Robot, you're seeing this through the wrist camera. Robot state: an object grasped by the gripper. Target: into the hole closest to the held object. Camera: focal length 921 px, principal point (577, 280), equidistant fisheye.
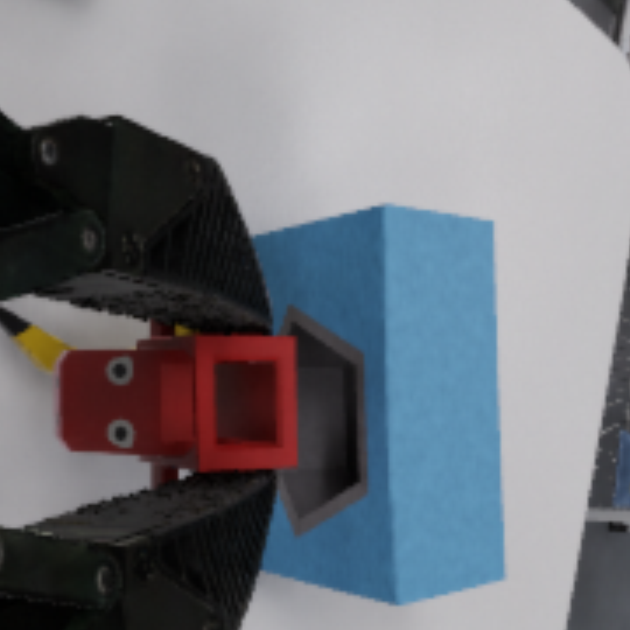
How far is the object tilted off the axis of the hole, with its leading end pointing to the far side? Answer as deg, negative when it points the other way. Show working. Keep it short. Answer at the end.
If it were straight, the object would be seen about 58° from end-on
It's seen about 61° from end-on
Its rear end leans 61 - 58 = 3° to the far side, so its leading end points to the near side
Answer: -3

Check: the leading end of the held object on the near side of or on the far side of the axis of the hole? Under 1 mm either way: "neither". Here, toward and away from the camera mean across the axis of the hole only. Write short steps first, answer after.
Leading end at (259, 400), hole at (315, 422)
Gap along the axis ≈ 23.7 mm
Pushed straight in, it lands at (340, 398)
Its miss has a component of 25.9 px to the near side
Scale that way ≈ 2.36 px/mm
Offset = 25.9 / 2.36 = 11.0 mm
Answer: near side

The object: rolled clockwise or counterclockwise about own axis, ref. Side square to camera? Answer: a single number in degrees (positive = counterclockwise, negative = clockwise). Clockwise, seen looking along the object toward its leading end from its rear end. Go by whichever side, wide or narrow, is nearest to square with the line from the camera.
-1
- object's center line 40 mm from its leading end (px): (95, 401)
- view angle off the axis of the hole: 54°
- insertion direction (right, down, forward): [0.61, 0.06, 0.79]
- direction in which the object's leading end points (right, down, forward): [0.66, 0.06, 0.75]
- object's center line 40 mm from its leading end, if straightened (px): (99, 403)
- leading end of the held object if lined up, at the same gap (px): (236, 425)
